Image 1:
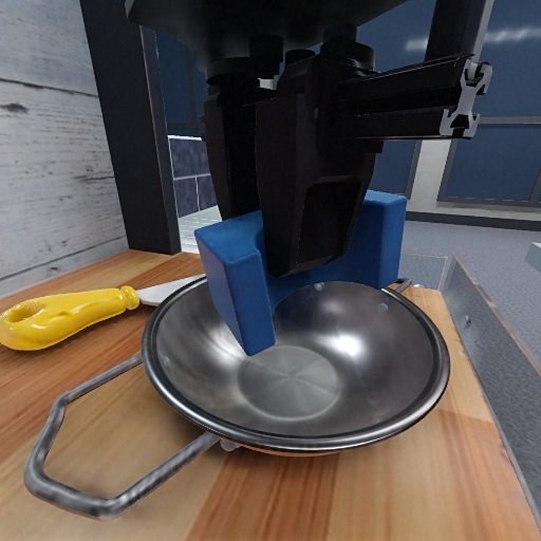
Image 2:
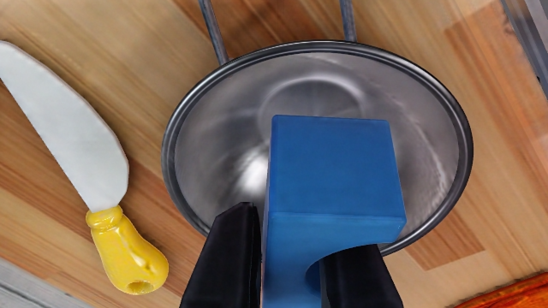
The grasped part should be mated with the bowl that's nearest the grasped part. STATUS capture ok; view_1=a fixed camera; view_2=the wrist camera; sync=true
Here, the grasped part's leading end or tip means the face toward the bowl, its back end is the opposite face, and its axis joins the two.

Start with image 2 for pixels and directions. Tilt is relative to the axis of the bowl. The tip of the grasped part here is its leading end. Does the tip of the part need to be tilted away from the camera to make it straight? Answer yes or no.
yes

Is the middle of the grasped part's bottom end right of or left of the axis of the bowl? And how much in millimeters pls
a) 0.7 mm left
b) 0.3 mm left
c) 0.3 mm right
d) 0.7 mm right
d

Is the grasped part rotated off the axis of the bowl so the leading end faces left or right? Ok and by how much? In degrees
0°

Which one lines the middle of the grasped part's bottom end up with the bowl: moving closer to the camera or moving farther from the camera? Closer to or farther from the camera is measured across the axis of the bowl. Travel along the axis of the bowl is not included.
Farther
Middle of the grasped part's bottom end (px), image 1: [306, 294]
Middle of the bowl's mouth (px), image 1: [292, 313]
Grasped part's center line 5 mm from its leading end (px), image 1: [305, 283]
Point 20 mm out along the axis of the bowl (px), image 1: [294, 261]
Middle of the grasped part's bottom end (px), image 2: [316, 181]
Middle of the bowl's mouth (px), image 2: [314, 180]
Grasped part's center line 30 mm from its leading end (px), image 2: [320, 276]
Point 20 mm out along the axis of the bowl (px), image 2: [316, 229]
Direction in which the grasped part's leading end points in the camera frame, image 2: [0.02, -0.79, 0.61]
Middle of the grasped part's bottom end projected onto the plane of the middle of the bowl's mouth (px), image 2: [316, 167]
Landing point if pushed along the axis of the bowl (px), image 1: [305, 309]

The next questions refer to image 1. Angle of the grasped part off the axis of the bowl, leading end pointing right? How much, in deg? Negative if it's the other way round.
8
